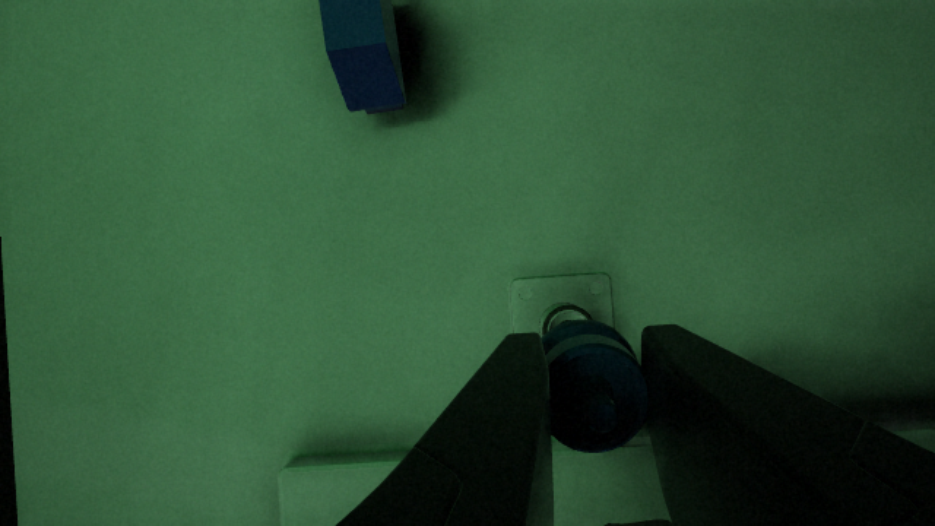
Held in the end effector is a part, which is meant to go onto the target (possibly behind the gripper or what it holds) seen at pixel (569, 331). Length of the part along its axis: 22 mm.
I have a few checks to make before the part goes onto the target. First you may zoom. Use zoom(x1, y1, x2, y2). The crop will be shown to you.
zoom(510, 260, 720, 470)
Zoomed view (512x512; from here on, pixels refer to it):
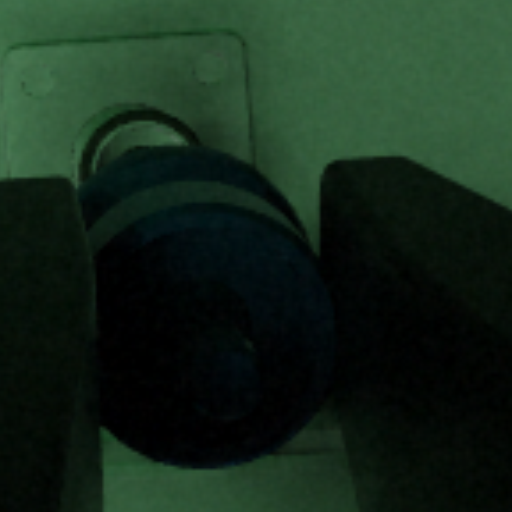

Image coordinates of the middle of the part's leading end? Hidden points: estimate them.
(175, 269)

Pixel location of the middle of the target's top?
(144, 174)

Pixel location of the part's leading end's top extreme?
(176, 139)

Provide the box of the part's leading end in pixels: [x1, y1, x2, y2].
[43, 141, 306, 394]

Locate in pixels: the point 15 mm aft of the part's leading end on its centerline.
(206, 339)

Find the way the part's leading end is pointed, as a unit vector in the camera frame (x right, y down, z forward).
[0.03, -0.11, 0.99]

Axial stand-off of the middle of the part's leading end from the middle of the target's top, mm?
Unclear when looking along the axis: about 14 to 29 mm. A look from the side would help.

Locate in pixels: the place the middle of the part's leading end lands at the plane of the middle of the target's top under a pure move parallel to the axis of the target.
(151, 238)

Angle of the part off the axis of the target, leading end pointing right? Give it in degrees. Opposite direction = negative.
-1

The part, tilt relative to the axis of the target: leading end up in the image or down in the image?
up

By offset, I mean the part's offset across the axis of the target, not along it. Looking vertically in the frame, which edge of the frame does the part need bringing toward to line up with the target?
The top edge

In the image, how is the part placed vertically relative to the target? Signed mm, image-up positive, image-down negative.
-4.2 mm
